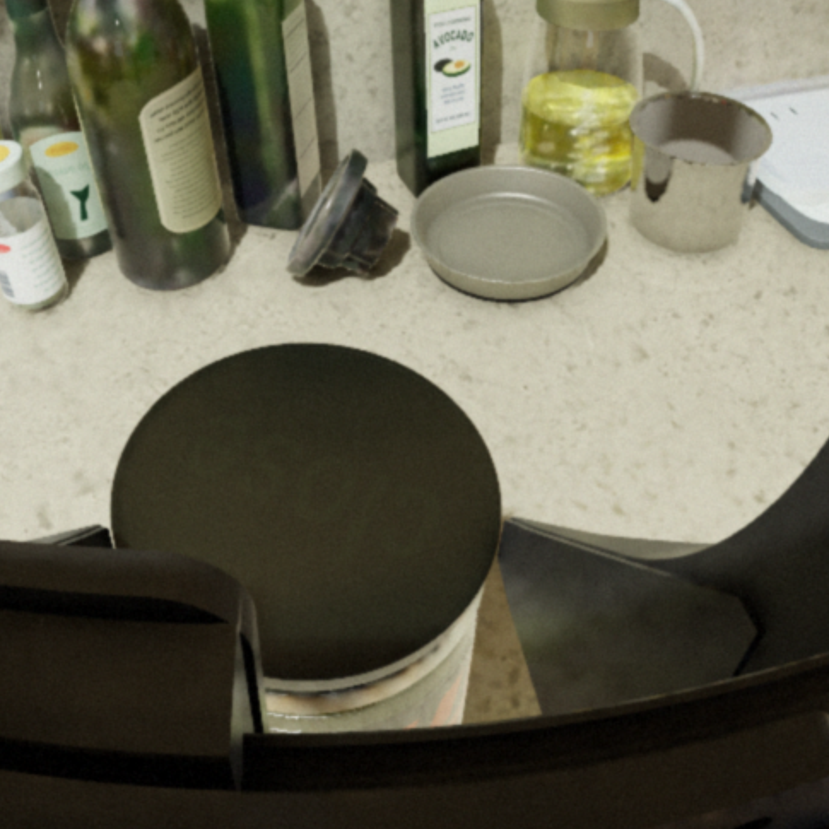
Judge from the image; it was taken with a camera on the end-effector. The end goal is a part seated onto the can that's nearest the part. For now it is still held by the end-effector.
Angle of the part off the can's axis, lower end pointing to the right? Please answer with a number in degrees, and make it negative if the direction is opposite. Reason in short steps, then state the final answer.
Lower end at (305, 511)
10 mm back along its center line: (305, 489)
If it were straight, that would be at (301, 484)
The difference has a component of 3.7 px to the right
At about 5.17 px/mm, that's 3.7 / 5.17 = 0.7 mm
Its rear end leans asin(0.7 / 10) = 4° that way, so its lower end points to the left
Answer: -4

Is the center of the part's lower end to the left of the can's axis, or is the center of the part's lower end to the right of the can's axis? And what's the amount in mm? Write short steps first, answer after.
Lower end at (305, 511), can at (308, 538)
Gap along the axis ≈ 8.1 mm
Pushed straight on, it lands at (309, 532)
Its miss has a component of 2.3 px to the right
Scale that way ≈ 4.8 px/mm
Offset = 2.3 / 4.8 = 0.5 mm
Answer: right, 0.5 mm

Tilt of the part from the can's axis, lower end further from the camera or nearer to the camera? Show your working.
Lower end at (305, 511)
10 mm back along its center line: (305, 489)
If it were straight, that would be at (301, 484)
The difference has a component of 5.9 px nearer to the camera
At about 4.04 px/mm, that's 5.9 / 4.04 = 1.5 mm
Its rear end leans asin(1.5 / 10) = 9° that way, so its lower end points further from the camera
Answer: further

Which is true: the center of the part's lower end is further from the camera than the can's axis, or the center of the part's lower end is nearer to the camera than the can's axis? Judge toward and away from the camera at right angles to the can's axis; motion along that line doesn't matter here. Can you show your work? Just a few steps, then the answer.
Lower end at (305, 511), can at (308, 538)
Gap along the axis ≈ 8.1 mm
Pushed straight on, it lands at (309, 532)
Its miss has a component of 5.7 px further from the camera
Scale that way ≈ 3.87 px/mm
Offset = 5.7 / 3.87 = 1.5 mm
Answer: further
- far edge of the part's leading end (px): (282, 364)
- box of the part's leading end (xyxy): [116, 363, 495, 690]
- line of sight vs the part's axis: 26°
